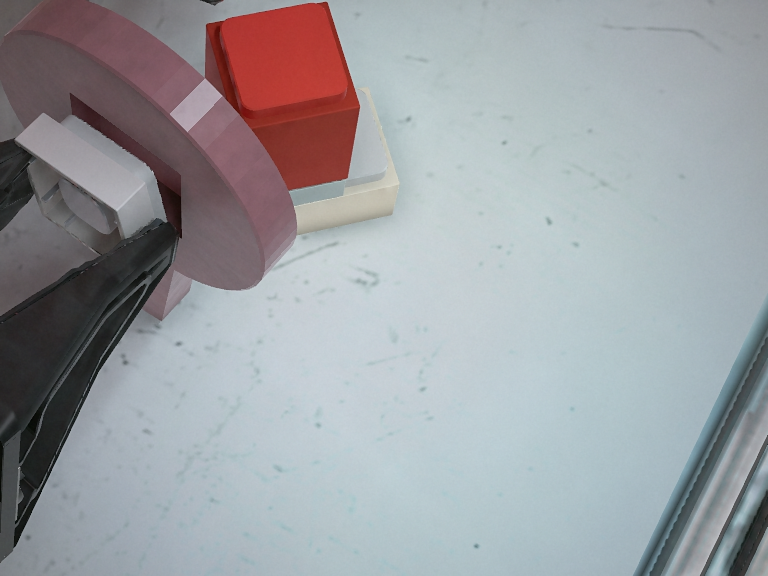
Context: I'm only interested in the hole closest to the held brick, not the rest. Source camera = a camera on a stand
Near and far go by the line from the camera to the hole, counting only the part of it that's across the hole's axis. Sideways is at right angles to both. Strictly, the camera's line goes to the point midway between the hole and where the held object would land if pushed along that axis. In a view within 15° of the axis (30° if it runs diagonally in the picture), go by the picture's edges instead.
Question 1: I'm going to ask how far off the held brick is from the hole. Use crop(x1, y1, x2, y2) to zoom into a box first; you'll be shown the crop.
crop(0, 0, 310, 310)
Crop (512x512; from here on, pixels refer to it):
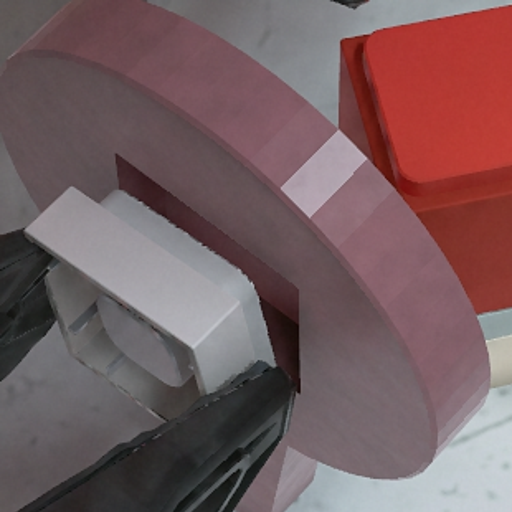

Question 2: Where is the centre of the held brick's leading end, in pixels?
[198, 283]

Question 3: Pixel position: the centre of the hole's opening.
[210, 276]

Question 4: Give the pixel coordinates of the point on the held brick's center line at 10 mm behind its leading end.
[149, 331]

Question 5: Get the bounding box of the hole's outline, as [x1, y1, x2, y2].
[114, 151, 300, 395]

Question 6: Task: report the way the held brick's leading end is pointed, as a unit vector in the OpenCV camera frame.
[0.62, -0.69, 0.37]

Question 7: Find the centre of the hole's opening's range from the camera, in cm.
43.0 cm

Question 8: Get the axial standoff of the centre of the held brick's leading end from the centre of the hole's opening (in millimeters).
2.5 mm

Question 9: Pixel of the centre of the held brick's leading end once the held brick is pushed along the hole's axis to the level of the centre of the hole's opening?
[210, 271]

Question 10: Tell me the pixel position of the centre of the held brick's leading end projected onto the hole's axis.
[198, 288]

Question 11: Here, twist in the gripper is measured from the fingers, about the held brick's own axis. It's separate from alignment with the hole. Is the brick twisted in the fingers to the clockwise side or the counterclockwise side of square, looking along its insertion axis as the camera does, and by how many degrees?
the counterclockwise side, 10 degrees

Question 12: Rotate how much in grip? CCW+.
-10°

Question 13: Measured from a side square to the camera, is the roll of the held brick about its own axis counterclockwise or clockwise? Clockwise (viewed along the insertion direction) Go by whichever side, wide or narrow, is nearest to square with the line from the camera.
Counterclockwise

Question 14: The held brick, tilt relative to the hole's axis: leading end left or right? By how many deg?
Right, 1°

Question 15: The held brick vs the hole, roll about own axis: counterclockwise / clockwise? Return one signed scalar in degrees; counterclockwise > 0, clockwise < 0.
9

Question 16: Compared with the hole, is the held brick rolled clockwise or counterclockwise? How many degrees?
Counterclockwise, 9°

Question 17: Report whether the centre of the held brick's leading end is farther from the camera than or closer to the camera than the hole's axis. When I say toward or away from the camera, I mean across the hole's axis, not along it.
Closer

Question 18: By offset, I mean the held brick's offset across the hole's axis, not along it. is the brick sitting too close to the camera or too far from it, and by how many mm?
too close to the camera, 1.5 mm

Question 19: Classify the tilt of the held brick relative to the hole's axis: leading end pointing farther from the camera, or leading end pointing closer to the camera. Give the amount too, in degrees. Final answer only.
Closer, 1°
